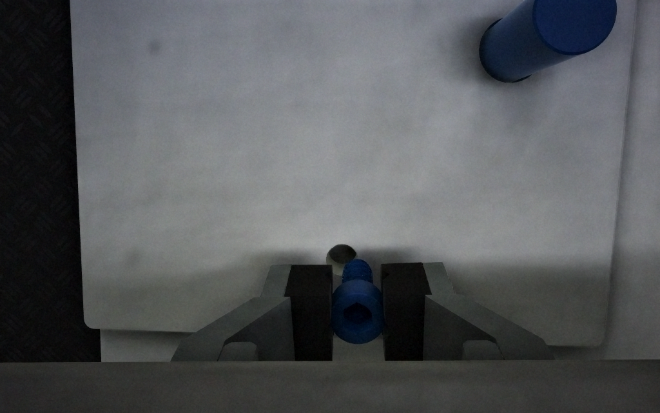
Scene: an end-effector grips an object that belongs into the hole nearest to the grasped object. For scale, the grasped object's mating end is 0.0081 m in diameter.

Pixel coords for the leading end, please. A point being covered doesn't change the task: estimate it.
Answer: [357, 273]
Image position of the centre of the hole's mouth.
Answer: [342, 260]
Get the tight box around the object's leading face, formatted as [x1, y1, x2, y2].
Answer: [342, 258, 372, 286]
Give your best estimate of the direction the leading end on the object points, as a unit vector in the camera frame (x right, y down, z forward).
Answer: [0.06, -0.23, 0.97]
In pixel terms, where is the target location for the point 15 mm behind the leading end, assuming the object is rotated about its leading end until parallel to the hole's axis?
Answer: [358, 288]
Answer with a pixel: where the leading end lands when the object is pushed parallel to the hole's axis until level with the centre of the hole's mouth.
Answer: [357, 269]
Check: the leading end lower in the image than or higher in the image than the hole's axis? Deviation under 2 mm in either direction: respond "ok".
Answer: Lower
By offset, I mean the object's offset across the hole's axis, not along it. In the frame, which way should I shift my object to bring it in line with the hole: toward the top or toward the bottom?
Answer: top
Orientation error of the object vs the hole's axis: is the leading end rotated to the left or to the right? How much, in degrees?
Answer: Right, 1°
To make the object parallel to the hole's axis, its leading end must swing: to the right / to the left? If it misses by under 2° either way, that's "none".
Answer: none
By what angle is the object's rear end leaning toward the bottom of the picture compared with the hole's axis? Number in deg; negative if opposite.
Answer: 6
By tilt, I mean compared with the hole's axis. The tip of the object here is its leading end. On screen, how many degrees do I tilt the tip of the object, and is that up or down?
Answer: 6°, down
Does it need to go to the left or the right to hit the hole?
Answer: left
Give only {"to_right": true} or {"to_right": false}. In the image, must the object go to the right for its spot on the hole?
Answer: {"to_right": false}
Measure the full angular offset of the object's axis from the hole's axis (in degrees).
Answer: 6°
